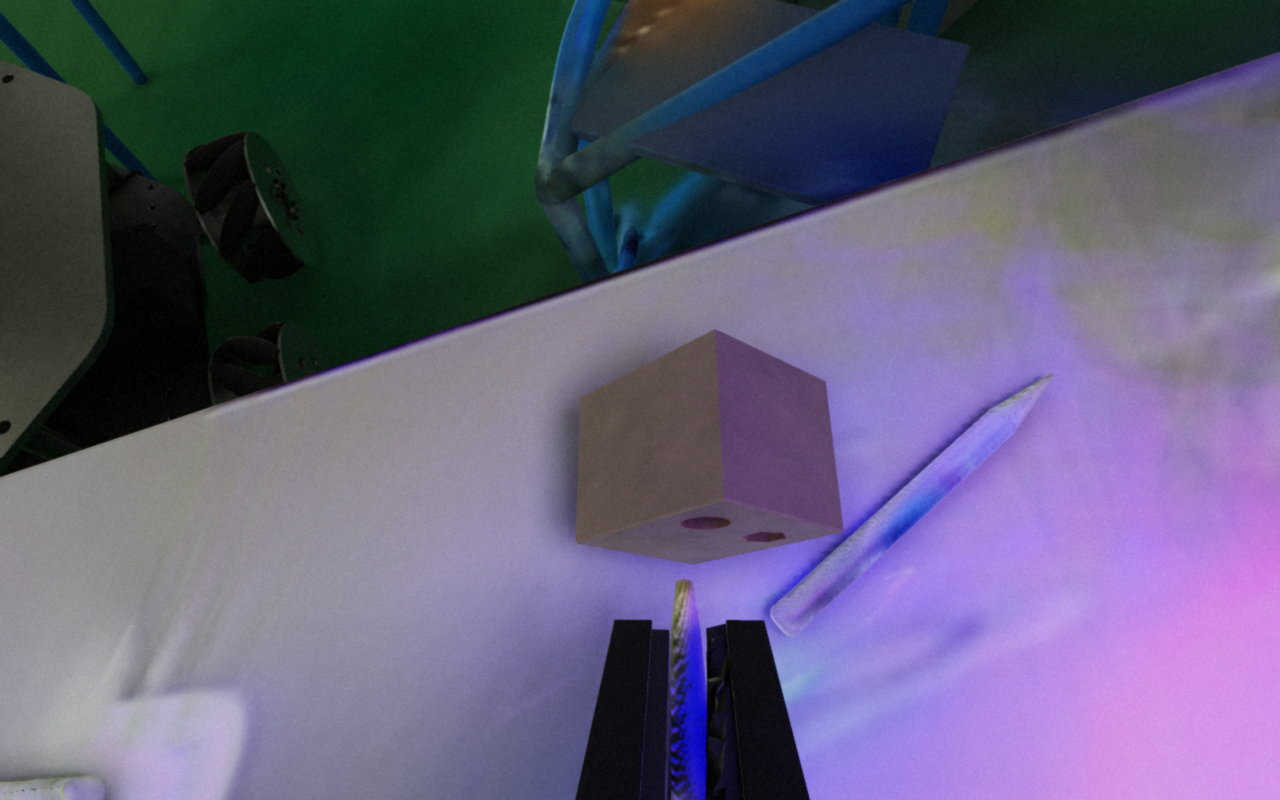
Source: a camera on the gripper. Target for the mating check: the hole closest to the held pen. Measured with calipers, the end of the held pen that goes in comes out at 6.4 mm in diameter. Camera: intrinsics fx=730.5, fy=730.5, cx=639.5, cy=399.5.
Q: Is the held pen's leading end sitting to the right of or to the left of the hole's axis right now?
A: left
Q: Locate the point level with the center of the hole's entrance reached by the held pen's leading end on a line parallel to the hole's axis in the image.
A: (682, 521)
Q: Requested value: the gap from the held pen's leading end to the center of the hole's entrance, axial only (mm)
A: 11.2
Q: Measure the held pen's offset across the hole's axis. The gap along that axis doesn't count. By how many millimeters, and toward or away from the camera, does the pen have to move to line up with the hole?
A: 1.8 mm away from the camera.
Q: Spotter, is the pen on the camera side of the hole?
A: Yes
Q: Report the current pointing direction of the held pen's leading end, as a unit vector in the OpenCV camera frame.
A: [-0.01, -0.93, 0.38]
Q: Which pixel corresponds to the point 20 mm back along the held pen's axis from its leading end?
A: (687, 691)
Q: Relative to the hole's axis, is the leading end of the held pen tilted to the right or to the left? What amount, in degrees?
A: 0.1° right
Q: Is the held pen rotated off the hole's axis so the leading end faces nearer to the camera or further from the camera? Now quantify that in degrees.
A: 1.7° nearer
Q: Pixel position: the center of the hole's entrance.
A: (705, 523)
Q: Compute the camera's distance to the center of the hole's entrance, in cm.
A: 14.8 cm
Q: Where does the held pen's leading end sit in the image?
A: (684, 578)
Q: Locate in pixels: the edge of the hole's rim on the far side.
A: (705, 529)
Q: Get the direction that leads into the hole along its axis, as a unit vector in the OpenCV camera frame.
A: [-0.01, -0.91, 0.41]
